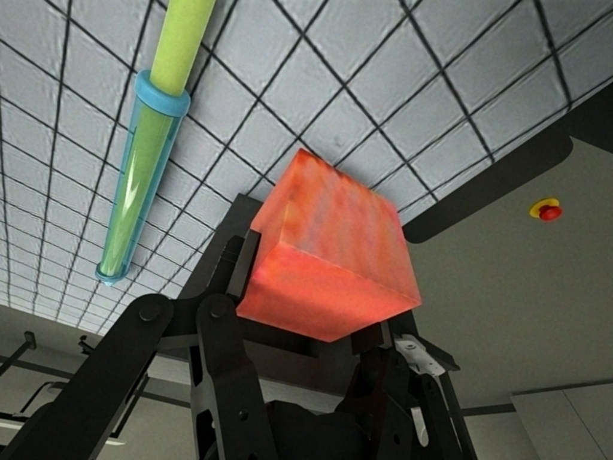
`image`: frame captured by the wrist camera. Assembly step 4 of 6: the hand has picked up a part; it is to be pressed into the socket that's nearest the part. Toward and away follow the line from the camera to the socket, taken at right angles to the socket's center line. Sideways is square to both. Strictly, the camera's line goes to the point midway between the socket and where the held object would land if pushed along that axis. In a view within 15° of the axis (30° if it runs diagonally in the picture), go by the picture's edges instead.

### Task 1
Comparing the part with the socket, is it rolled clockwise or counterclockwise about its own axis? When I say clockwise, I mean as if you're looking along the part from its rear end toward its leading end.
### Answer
Counterclockwise
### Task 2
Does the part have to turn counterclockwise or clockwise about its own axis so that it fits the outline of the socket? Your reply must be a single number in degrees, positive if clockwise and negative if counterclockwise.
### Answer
2
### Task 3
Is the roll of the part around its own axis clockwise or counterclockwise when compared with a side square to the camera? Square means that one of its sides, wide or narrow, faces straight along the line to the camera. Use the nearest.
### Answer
Counterclockwise
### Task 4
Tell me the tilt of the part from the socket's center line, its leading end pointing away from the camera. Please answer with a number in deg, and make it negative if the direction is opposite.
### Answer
1
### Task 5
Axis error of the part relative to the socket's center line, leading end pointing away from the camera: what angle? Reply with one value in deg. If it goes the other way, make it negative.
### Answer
1
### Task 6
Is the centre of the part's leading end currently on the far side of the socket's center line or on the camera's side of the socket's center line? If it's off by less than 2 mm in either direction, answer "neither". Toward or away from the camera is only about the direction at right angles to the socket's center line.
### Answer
Far side
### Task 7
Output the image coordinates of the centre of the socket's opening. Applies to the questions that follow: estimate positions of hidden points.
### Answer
[274, 290]
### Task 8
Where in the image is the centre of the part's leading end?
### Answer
[287, 278]
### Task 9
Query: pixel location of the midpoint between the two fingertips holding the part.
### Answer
[311, 266]
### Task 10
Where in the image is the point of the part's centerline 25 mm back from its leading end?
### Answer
[306, 260]
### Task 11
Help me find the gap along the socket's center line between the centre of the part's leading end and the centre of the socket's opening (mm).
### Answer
10.8
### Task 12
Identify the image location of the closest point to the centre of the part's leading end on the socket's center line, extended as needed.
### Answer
[279, 282]
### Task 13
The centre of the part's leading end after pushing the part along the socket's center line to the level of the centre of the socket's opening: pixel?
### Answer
[282, 285]
